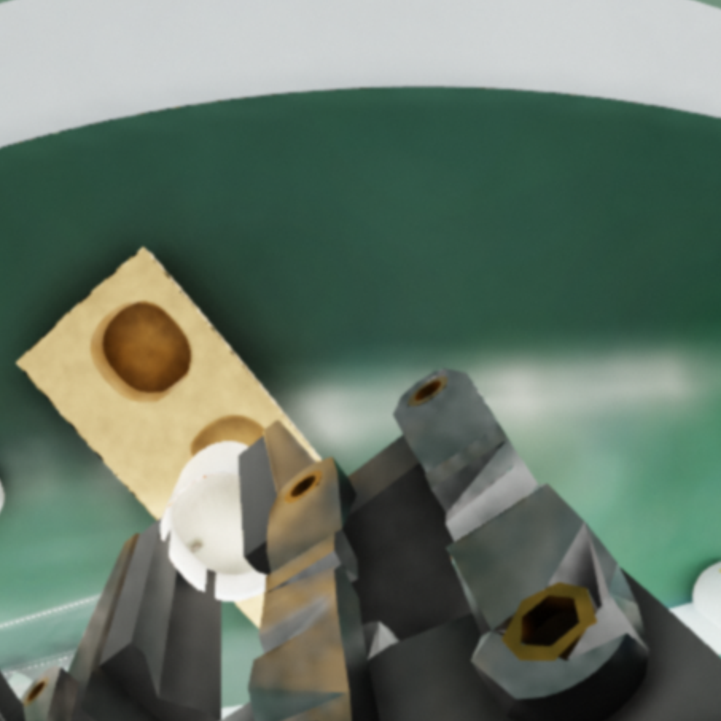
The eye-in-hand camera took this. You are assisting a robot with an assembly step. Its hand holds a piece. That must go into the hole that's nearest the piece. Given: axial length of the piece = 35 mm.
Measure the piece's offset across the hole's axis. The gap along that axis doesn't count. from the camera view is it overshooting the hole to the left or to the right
to the left

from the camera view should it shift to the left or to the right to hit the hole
to the right

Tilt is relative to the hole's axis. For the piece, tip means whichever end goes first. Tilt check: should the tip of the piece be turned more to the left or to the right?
left

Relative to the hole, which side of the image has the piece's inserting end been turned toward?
Right

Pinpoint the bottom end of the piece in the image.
(232, 495)

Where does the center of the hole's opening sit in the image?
(237, 464)

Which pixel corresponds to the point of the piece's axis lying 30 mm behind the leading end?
(230, 531)

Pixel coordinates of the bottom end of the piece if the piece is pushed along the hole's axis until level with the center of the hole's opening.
(230, 466)
